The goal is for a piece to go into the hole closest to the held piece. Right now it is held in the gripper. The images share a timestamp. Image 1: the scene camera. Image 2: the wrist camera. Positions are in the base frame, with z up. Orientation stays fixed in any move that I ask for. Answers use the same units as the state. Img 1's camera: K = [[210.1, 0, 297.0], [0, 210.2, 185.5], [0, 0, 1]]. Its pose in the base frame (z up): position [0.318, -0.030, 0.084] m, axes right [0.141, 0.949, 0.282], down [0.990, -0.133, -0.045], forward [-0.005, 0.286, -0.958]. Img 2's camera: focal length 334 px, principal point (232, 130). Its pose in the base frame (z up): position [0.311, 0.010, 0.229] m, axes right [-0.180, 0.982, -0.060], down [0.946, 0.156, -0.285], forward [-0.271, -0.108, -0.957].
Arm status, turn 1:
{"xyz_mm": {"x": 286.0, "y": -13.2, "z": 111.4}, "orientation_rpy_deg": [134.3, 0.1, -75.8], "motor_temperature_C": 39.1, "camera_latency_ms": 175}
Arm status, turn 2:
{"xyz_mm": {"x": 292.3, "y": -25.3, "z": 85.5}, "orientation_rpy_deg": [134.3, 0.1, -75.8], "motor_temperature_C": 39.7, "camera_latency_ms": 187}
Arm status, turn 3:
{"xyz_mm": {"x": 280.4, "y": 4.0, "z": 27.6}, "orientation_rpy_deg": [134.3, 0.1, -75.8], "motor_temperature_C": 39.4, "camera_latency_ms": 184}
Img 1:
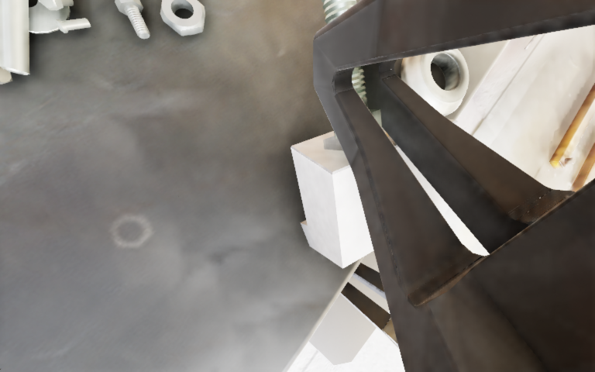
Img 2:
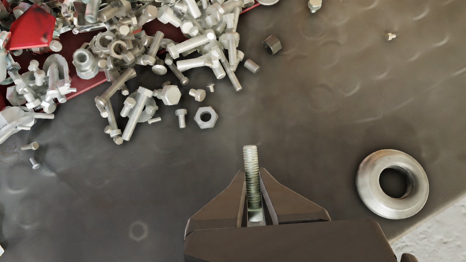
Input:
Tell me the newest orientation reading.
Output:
[134.3, 0.1, -75.8]
